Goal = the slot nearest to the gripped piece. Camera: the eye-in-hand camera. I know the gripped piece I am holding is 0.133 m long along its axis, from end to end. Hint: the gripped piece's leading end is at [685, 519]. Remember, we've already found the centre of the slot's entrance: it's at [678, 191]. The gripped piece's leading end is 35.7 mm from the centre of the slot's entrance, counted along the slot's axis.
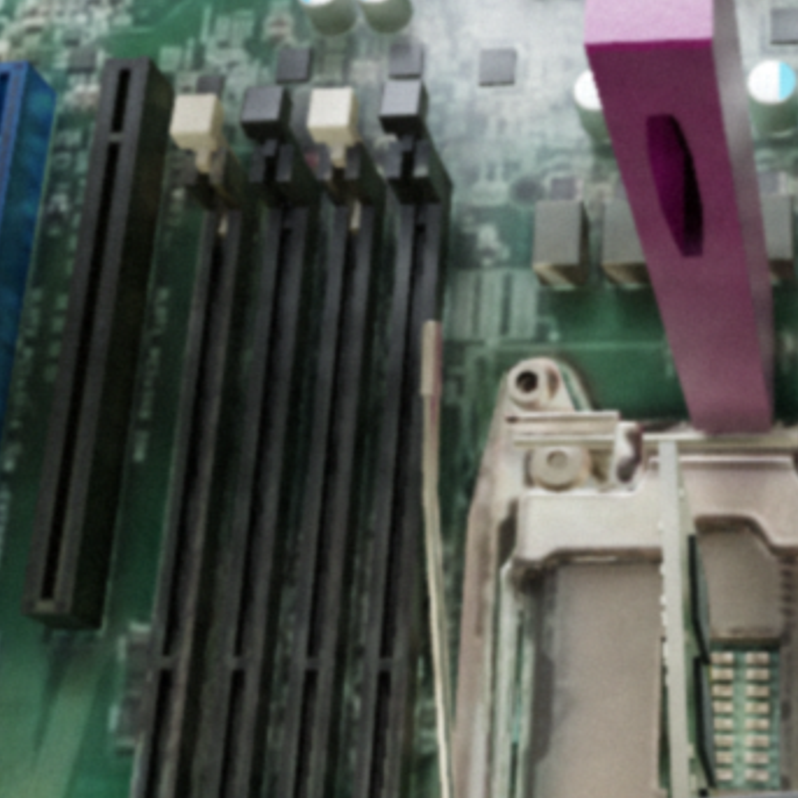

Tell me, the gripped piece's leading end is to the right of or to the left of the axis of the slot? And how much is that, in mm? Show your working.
Leading end at [685, 519], slot at [678, 191]
Gap along the axis ≈ 35.7 mm
Pushed straight in, it lands at [691, 165]
Its miss has a component of 12.5 px to the right
Scale that way ≈ 10.08 px/mm
Offset = 12.5 / 10.08 = 1.2 mm
Answer: 1.2 mm right
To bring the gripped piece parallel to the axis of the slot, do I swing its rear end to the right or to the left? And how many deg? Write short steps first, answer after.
Leading end at [685, 519]
20 mm back along its center line: [694, 734]
If it were straight, that would be at [681, 743]
The difference has a component of 13.1 px to the right
At about 11.69 px/mm, that's 13.1 / 11.69 = 1.1 mm
Its rear end leans asin(1.1 / 20) = 3° that way, so its leading end points to the left
Answer: 3° left
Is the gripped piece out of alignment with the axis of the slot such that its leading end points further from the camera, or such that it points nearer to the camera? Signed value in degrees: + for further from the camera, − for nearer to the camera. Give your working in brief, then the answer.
If it were straight, the gripped piece would be seen about 75° from end-on
It's seen about 65° from end-on
Its rear end leans 75 - 65 = 10° nearer to the camera, so its leading end points further from the camera
Answer: 10
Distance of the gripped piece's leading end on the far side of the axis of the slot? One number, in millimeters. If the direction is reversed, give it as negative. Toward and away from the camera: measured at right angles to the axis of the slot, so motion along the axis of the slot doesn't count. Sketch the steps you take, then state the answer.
Leading end at [685, 519], slot at [678, 191]
Gap along the axis ≈ 35.7 mm
Pushed straight in, it lands at [691, 165]
Its miss has a component of 26.5 px nearer to the camera
Scale that way ≈ 4.46 px/mm
Offset = 26.5 / 4.46 = 5.9 mm
Answer: -5.9
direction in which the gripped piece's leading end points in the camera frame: [-0.01, -0.86, 0.51]
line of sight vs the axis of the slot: 64°
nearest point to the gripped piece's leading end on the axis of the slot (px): [671, 535]
